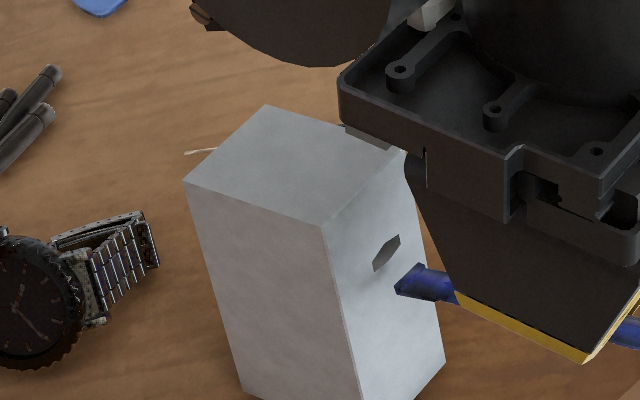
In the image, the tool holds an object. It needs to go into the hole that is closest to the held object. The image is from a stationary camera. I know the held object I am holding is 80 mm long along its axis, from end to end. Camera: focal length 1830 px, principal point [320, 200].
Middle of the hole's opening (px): [386, 252]
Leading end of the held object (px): [406, 278]
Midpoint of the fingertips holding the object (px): [581, 324]
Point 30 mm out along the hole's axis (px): [480, 284]
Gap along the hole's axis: 9.0 mm
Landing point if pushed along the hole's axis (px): [379, 268]
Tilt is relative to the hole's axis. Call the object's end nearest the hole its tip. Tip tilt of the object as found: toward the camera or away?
As found, the tip is tilted 7° away from the camera.
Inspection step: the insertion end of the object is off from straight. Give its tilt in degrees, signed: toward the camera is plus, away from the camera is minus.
-7°
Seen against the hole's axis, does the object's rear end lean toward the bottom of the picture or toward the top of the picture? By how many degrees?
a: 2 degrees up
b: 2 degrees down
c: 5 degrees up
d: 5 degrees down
c
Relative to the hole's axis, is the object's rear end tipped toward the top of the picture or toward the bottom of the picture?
Up
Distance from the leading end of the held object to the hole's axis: 4.8 mm
